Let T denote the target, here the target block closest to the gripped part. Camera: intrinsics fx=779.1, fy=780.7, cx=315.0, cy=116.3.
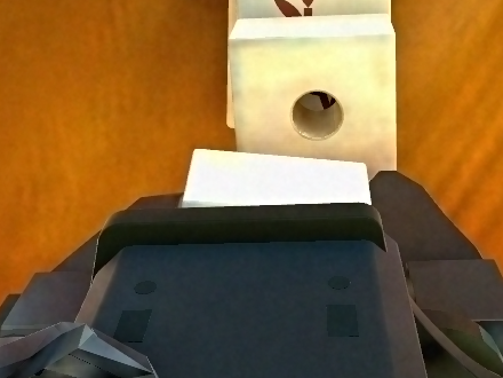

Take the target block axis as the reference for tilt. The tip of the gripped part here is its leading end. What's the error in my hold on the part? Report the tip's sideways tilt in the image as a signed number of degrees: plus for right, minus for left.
-2°
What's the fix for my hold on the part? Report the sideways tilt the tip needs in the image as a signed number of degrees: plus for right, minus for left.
2°
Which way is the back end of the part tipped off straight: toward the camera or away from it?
The back end is tipped away from the camera.
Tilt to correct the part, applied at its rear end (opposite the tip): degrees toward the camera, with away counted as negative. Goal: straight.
10°
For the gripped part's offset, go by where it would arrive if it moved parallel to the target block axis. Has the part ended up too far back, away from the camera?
Yes
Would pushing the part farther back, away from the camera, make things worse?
Yes
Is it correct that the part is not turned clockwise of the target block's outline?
No
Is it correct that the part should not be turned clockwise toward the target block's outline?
Yes
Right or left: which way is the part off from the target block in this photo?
It's off to the left.
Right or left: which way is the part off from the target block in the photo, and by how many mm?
Left, 5.8 mm
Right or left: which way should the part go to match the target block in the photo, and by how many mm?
Right, 5.8 mm
